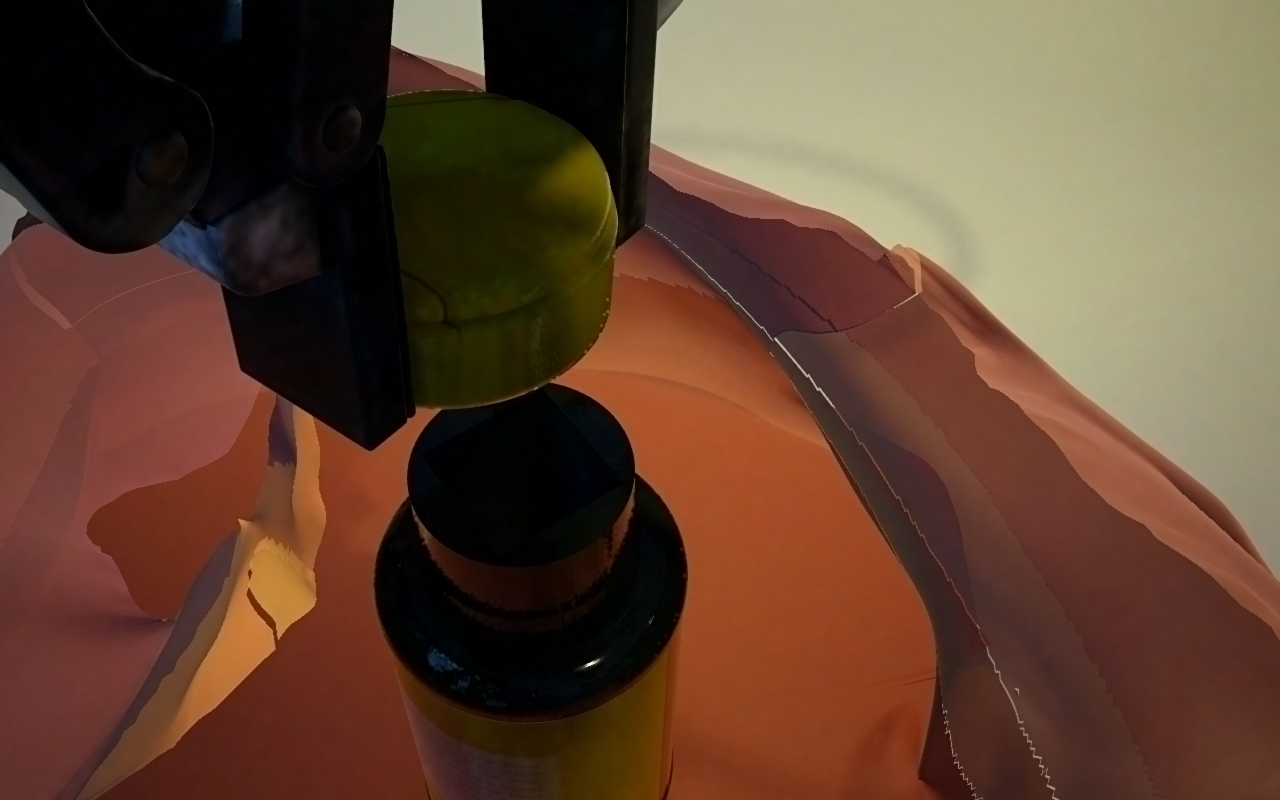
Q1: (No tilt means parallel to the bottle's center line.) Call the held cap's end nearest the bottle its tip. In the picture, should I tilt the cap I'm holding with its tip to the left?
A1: No
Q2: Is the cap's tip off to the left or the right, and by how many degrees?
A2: The left, 2°
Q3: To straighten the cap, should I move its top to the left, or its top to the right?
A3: Top to the left
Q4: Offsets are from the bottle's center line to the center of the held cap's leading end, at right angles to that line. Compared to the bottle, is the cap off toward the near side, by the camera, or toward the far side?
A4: Toward the far side, 3.2 mm.
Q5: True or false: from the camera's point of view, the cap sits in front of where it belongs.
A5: False
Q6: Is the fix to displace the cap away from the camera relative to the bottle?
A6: No
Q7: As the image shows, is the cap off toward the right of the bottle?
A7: No
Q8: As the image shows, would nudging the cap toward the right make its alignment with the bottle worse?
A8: No
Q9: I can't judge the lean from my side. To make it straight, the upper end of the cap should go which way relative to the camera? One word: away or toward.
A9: toward
